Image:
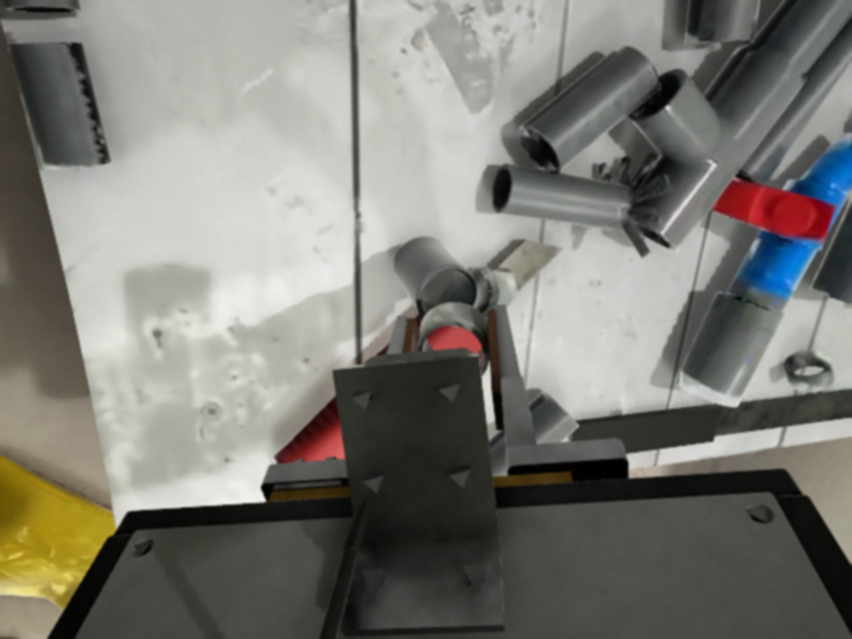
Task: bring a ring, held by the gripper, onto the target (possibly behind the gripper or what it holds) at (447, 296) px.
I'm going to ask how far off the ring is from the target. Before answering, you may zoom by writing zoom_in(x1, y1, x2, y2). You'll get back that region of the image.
zoom_in(360, 270, 530, 440)
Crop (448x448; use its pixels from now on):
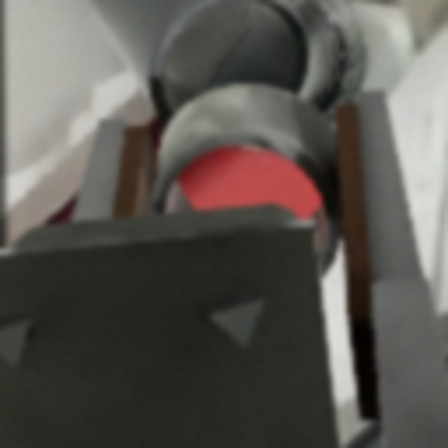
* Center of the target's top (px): (230, 68)
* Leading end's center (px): (252, 165)
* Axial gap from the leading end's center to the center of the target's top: 14 mm
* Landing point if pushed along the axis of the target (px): (223, 129)
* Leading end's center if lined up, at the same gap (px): (260, 101)
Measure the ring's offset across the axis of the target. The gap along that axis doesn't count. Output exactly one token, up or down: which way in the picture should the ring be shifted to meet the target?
up
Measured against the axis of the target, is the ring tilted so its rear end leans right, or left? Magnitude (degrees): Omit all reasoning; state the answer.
Left, 20.9°
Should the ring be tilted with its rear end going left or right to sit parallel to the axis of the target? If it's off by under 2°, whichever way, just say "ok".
Right
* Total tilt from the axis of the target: 20.9°
